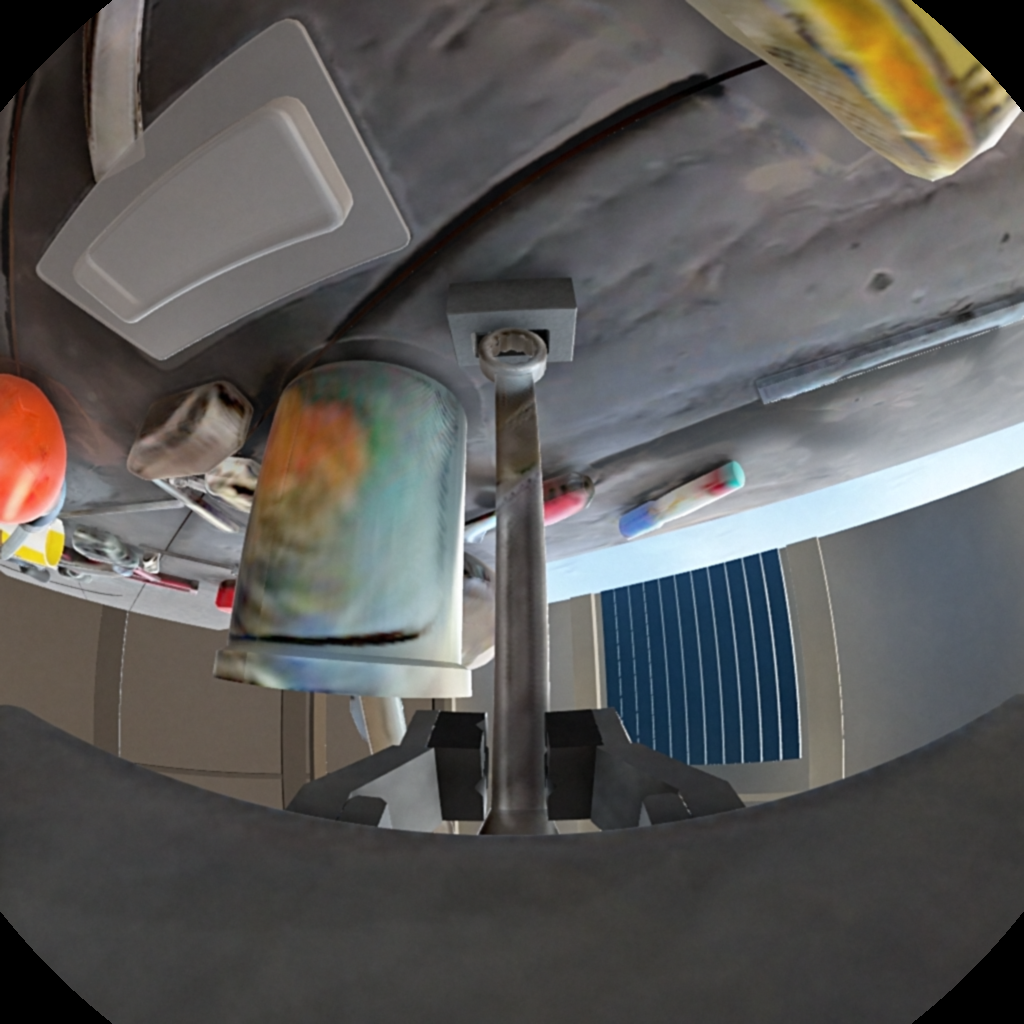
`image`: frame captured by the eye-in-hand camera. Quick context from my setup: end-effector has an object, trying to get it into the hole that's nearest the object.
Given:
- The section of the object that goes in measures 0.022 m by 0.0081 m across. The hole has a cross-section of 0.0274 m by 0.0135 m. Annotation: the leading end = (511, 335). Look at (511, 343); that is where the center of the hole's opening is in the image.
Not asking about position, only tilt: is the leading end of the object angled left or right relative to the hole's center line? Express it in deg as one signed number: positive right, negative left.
1

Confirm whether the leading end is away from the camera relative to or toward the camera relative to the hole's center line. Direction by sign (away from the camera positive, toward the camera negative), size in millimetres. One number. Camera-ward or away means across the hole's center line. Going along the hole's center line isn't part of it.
-5.9

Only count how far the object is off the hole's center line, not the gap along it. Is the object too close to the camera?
Yes.

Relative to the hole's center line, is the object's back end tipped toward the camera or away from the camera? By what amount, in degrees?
toward, 6 degrees

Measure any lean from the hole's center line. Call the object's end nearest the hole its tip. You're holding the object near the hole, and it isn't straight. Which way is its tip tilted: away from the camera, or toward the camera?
away
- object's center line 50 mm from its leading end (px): (512, 452)
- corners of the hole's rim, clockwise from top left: (470, 332), (549, 328), (549, 354), (474, 358)
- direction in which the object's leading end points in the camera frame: [-0.01, -0.88, 0.47]
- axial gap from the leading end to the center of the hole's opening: 1.7 mm
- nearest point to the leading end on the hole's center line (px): (511, 346)
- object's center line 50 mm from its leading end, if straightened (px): (515, 462)
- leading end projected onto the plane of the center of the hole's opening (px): (511, 332)
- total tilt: 6 degrees
